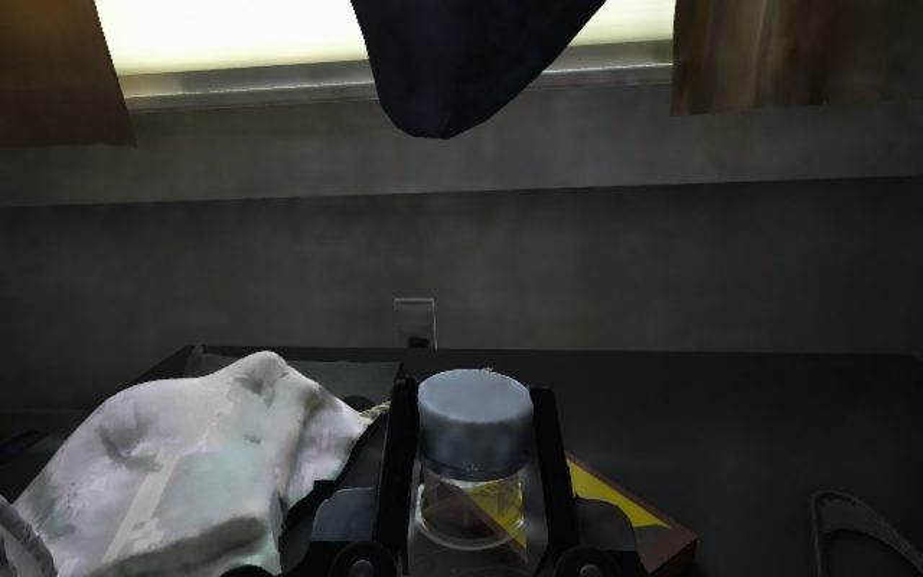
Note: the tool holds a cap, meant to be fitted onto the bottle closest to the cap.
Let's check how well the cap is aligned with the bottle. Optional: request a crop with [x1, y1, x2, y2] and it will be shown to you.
[360, 330, 570, 540]
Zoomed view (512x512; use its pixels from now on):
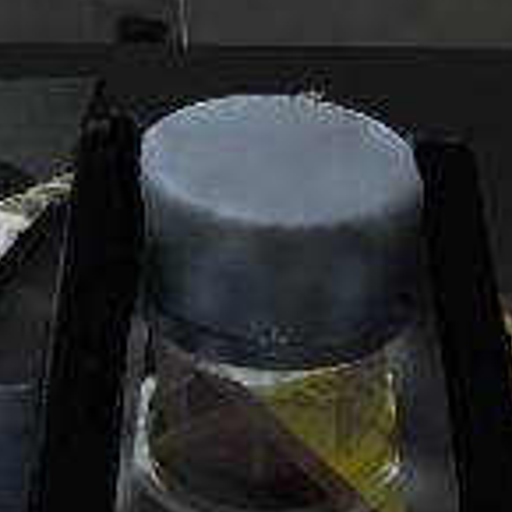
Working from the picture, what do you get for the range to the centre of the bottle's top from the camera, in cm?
13.5 cm
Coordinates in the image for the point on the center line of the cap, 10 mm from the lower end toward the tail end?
(277, 191)
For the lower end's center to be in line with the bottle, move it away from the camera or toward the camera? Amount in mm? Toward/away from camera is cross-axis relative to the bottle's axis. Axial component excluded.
1 mm toward
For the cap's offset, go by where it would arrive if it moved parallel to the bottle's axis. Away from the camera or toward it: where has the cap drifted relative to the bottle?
Away from it
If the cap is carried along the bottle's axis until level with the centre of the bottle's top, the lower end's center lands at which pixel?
(271, 300)
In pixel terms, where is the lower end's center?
(270, 282)
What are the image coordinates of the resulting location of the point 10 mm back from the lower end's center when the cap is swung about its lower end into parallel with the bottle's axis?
(266, 192)
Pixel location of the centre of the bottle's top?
(267, 309)
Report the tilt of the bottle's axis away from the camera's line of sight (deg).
54.8
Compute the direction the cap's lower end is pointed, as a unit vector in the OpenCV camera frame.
[-0.06, 0.96, 0.28]
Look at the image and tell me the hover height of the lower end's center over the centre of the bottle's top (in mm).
2
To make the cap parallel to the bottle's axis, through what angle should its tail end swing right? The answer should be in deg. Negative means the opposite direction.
-5.8
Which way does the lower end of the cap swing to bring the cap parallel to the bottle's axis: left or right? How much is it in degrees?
5.8 degrees right
